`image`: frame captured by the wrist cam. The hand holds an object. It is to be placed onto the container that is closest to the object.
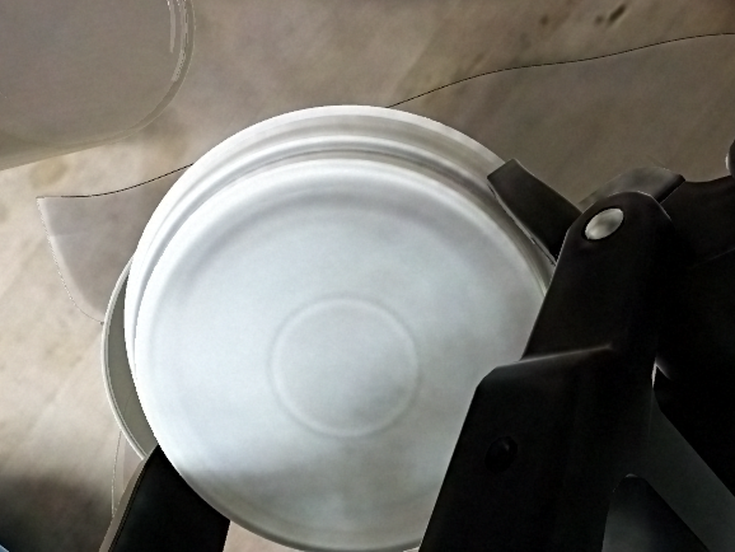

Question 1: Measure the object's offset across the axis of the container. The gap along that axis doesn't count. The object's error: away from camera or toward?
Toward the camera.

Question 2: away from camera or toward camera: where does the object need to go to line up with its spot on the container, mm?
away from camera, 14.1 mm

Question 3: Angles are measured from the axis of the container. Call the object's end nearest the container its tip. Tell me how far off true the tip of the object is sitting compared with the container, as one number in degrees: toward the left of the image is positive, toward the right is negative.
-8.0°

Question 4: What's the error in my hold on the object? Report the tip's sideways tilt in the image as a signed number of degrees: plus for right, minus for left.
8.0°

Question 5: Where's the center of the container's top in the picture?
(300, 361)

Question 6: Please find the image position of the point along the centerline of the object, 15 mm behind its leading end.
(346, 376)

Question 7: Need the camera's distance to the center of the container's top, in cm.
14.8 cm

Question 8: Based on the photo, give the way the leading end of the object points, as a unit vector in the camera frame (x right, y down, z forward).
[0.03, -0.16, 0.99]

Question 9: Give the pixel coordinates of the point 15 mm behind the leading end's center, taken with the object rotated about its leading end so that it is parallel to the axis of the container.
(357, 377)
